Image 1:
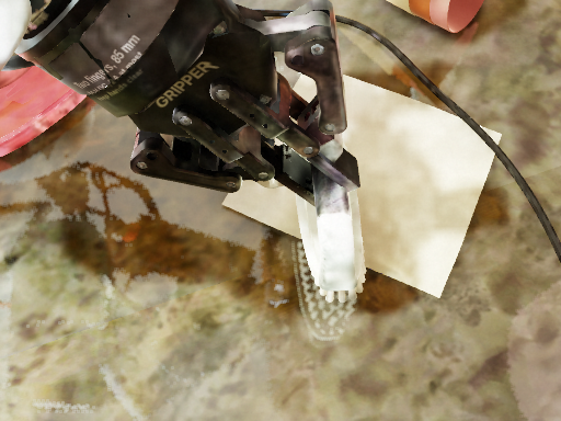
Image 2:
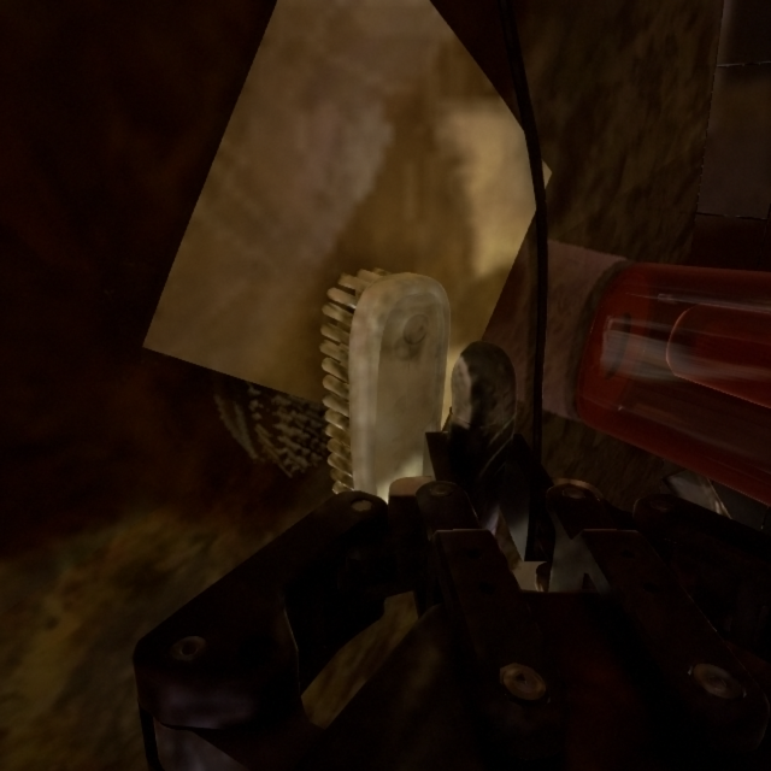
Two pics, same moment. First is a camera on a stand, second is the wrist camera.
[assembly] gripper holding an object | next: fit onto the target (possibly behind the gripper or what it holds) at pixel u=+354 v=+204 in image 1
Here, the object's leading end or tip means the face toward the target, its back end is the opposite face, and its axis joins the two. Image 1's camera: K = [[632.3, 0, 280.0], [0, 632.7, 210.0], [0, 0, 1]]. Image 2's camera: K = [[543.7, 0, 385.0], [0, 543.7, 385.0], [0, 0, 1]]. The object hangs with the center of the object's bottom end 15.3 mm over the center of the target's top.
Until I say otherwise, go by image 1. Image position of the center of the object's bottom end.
(331, 228)
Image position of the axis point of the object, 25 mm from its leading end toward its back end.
(332, 208)
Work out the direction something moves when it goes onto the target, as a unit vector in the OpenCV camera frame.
[0.01, 0.52, 0.86]
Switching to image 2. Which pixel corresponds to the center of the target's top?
(376, 318)
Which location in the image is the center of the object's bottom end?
(362, 403)
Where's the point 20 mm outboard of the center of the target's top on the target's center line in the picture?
(411, 330)
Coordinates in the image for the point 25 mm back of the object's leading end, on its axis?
(407, 427)
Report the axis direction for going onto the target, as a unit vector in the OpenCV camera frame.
[-0.67, -0.31, 0.67]
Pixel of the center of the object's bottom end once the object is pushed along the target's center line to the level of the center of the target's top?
(338, 390)
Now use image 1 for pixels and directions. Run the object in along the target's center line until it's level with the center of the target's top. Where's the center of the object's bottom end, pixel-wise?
(329, 240)
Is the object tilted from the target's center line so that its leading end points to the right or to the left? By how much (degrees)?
1° right
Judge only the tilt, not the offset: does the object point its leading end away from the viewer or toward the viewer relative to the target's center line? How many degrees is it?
0°
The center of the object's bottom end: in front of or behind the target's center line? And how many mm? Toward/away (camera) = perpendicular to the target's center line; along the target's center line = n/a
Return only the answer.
30.5 mm in front
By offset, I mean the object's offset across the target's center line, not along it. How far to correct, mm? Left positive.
-12.6 mm
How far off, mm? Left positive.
12.6 mm
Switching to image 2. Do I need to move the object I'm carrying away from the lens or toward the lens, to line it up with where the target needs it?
I need to move it away from the lens.
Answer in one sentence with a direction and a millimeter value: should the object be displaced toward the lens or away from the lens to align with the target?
It should be displaced 3.6 mm away from the lens.
